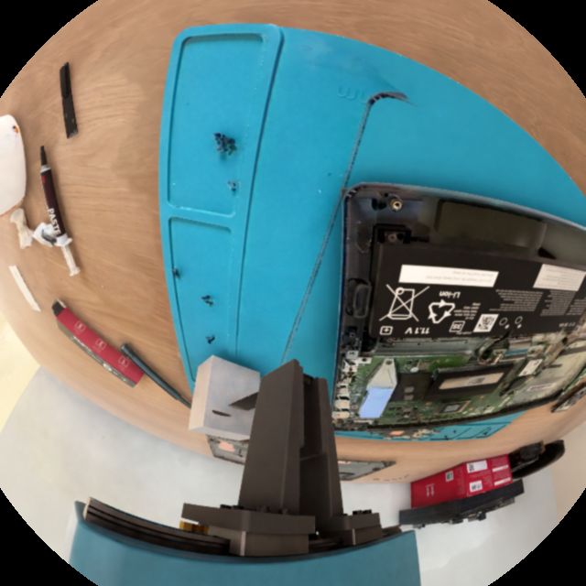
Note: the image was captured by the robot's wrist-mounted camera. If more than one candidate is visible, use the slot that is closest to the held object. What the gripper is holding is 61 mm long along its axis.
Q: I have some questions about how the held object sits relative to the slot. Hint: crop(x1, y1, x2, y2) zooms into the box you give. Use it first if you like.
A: crop(170, 350, 270, 450)
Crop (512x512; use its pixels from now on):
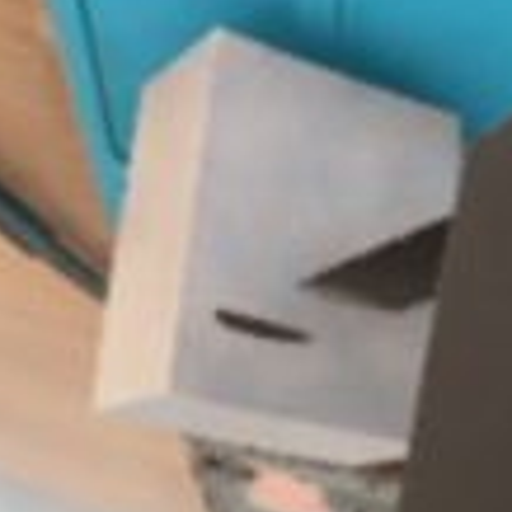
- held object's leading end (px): (342,301)
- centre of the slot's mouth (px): (264,329)
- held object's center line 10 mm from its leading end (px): (389,283)
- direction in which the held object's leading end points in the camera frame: [-0.72, 0.54, 0.44]
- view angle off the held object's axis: 38°
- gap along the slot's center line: 25.1 mm
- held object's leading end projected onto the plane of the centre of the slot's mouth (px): (253,332)
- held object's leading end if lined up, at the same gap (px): (354,298)

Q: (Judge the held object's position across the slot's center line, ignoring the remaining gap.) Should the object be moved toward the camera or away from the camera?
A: away from the camera

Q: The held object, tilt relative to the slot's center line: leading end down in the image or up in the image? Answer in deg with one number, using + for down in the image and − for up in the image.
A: 1

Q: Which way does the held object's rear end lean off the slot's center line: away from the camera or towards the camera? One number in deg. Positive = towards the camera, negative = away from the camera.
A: -6

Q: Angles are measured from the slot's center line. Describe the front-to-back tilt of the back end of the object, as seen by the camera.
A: Leaning away from the camera
